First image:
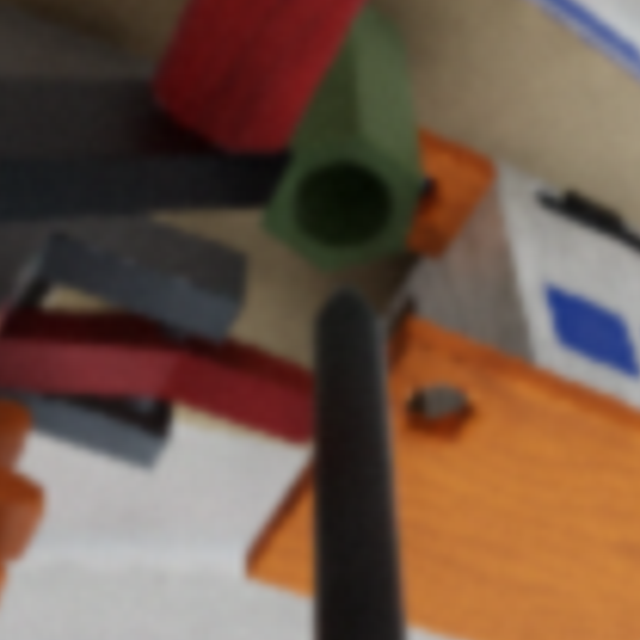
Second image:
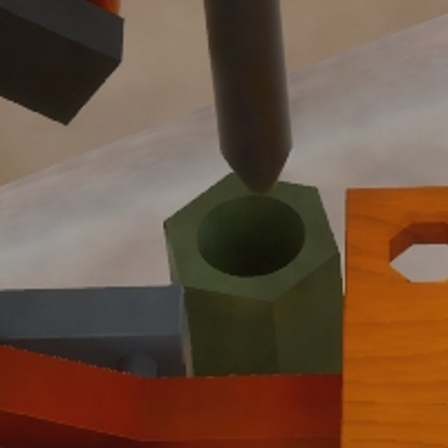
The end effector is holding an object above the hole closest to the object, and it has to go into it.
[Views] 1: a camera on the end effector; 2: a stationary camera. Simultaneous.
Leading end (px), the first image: (345, 296)
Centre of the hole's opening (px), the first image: (341, 205)
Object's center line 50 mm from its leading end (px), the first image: (359, 603)
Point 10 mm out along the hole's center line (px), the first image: (343, 247)
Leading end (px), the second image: (260, 182)
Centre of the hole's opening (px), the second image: (250, 235)
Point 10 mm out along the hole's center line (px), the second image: (245, 182)
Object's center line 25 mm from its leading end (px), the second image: (245, 38)
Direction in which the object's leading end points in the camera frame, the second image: [0.07, 0.69, 0.72]
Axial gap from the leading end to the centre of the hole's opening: 14.2 mm
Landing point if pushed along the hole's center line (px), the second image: (267, 259)
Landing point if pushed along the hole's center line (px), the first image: (343, 234)
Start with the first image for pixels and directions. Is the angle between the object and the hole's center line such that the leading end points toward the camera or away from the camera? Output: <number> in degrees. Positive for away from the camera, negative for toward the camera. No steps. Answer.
0
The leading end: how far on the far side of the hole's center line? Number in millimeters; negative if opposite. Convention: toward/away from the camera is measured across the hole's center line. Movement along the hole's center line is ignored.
4.6
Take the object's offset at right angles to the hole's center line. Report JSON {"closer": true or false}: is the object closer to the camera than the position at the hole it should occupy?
{"closer": false}
